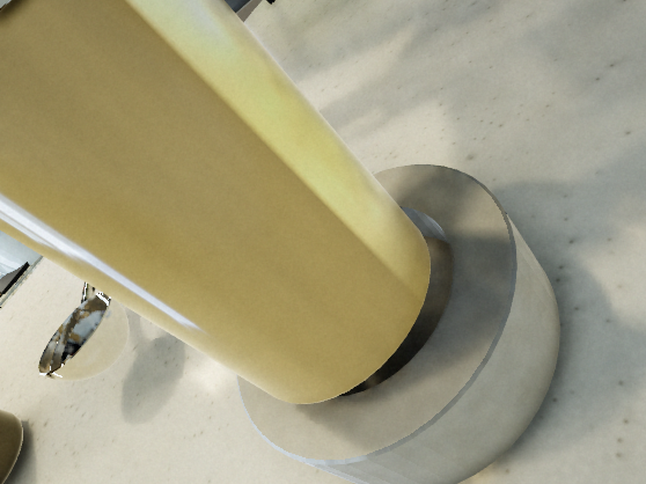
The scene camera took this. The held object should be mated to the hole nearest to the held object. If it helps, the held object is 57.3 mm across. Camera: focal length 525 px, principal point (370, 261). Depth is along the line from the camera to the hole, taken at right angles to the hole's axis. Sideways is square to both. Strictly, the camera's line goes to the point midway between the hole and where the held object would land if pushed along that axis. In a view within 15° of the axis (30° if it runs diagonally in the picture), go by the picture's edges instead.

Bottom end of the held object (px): (338, 303)
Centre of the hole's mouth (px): (356, 293)
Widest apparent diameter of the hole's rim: 214 px
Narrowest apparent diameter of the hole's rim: 147 px
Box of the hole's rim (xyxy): [275, 206, 452, 396]
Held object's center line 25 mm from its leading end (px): (274, 248)
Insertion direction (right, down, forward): [0.54, 0.51, 0.67]
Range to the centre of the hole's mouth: 14.6 cm
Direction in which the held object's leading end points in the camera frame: [0.57, 0.57, 0.60]
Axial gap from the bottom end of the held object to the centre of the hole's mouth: 6 mm
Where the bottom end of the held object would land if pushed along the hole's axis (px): (350, 312)
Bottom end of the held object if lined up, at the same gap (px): (344, 283)

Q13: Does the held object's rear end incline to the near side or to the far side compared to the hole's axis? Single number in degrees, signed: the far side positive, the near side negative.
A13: 5

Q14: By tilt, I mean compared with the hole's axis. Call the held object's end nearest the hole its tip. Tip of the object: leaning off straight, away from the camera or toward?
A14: Toward

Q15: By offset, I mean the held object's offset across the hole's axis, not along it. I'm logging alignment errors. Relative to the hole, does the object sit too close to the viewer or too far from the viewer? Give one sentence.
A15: It sits too close to the viewer.

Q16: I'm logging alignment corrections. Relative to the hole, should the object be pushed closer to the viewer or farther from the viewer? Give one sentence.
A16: It should be pushed farther from the viewer.

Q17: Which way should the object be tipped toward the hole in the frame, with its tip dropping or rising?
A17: rising
